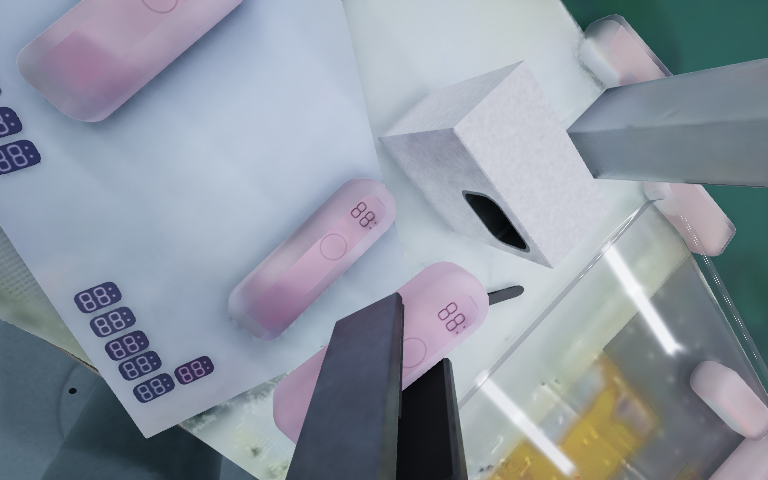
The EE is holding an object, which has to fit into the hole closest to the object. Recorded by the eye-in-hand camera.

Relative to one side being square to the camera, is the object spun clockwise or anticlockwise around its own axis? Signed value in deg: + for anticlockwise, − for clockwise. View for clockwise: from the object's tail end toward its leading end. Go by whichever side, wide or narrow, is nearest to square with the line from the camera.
-34

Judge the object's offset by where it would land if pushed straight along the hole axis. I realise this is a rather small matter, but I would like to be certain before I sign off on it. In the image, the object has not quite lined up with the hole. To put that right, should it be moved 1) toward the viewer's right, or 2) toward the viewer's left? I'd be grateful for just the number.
2
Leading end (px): (475, 279)
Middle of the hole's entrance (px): (494, 221)

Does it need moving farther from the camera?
No.

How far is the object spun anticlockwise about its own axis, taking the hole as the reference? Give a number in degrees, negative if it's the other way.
-1

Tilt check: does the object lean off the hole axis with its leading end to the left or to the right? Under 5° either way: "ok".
Right

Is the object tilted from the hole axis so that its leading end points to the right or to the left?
Right
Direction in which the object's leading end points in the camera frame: [0.79, -0.61, 0.07]
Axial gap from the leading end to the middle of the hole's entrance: 24 mm
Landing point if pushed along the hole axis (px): (513, 240)
